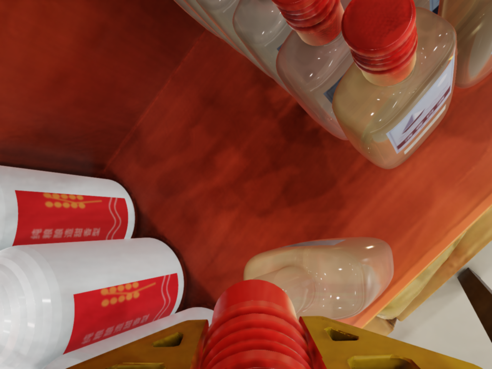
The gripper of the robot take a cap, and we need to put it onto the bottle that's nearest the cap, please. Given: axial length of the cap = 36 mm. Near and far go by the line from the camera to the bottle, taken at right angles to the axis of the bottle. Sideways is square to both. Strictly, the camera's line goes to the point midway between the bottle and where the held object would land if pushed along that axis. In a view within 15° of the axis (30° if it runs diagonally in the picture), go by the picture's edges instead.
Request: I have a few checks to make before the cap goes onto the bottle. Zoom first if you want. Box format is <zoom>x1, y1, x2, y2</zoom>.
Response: <zoom>150, 109, 410, 369</zoom>
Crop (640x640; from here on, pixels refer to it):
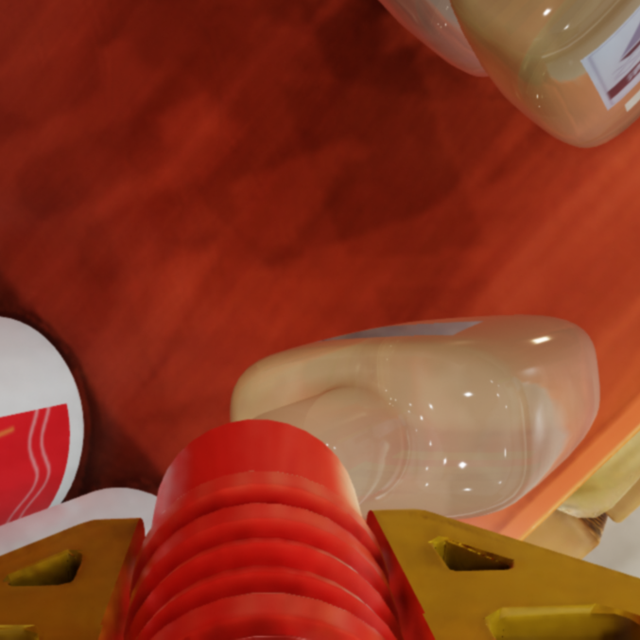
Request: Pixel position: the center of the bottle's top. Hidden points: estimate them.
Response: [286, 474]
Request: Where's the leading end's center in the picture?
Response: [256, 513]
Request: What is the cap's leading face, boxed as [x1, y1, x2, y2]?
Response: [155, 417, 356, 607]
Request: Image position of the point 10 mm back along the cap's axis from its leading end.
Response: [258, 565]
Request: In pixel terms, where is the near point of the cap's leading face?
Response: [339, 457]
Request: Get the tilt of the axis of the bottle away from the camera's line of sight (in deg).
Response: 25
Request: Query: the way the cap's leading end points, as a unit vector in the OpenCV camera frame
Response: [0.00, -0.14, 0.99]
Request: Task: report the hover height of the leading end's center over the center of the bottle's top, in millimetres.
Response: 37.7
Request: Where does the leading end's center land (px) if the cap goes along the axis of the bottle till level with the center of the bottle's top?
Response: [367, 451]
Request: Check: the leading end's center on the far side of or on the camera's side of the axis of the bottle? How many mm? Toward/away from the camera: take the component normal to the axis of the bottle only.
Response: 12.6 mm to the camera's side
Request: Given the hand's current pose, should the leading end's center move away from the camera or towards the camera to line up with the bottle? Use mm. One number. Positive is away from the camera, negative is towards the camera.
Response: +12.6
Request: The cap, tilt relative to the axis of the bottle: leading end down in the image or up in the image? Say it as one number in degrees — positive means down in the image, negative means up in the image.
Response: -24
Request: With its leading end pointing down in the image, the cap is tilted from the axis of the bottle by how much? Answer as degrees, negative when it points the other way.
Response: -24
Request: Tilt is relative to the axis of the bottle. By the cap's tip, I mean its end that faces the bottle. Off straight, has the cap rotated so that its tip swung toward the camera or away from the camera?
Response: Away from the camera
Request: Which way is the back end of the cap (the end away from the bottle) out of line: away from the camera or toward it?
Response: Toward it
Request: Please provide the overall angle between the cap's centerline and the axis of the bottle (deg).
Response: 28
